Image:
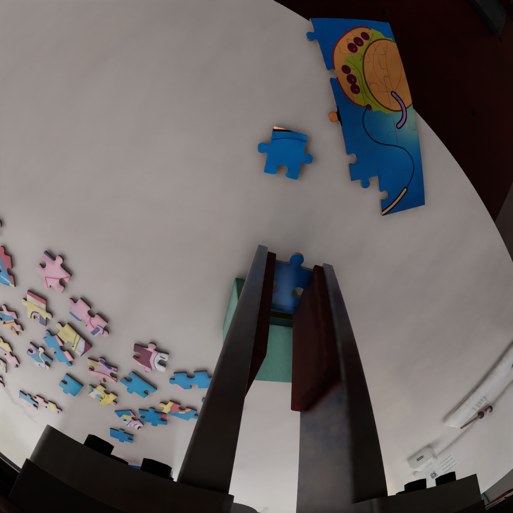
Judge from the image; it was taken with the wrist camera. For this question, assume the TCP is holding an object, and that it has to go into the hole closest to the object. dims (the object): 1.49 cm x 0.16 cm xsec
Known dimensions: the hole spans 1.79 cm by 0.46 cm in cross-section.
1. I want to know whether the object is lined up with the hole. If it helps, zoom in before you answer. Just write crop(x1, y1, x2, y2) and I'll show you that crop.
crop(230, 240, 340, 350)
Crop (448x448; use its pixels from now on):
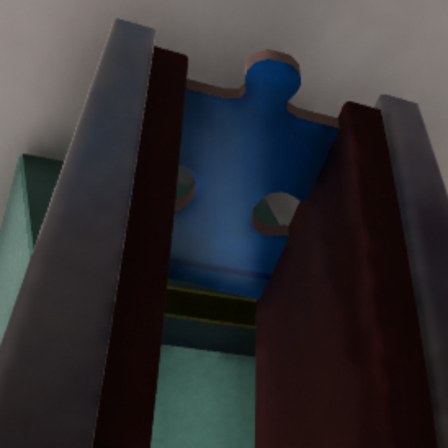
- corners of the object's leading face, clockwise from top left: (112,254), (266,290), (267,302), (111,265)
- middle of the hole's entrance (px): (182,303)
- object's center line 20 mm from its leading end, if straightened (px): (257,79)
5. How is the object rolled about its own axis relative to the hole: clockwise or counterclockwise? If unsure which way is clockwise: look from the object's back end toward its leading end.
clockwise
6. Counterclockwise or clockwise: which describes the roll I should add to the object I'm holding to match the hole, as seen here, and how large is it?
Counterclockwise, 9°.
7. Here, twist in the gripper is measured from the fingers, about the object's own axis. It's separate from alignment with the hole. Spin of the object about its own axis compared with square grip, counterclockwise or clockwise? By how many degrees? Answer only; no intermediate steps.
counterclockwise, 1 degree
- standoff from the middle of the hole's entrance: 4 mm
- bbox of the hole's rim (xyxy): [88, 276, 274, 328]
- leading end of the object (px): (190,278)
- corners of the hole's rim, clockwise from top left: (88,276), (263,302), (274,328), (94,302)
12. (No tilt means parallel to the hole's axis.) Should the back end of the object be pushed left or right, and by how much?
Left, 3°
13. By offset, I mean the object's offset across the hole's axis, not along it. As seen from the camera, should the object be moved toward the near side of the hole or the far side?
far
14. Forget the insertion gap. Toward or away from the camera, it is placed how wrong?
Too much toward the camera
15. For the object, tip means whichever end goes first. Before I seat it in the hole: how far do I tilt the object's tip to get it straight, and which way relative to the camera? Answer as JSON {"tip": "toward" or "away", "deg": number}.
{"tip": "toward", "deg": 14}
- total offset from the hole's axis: 2 mm
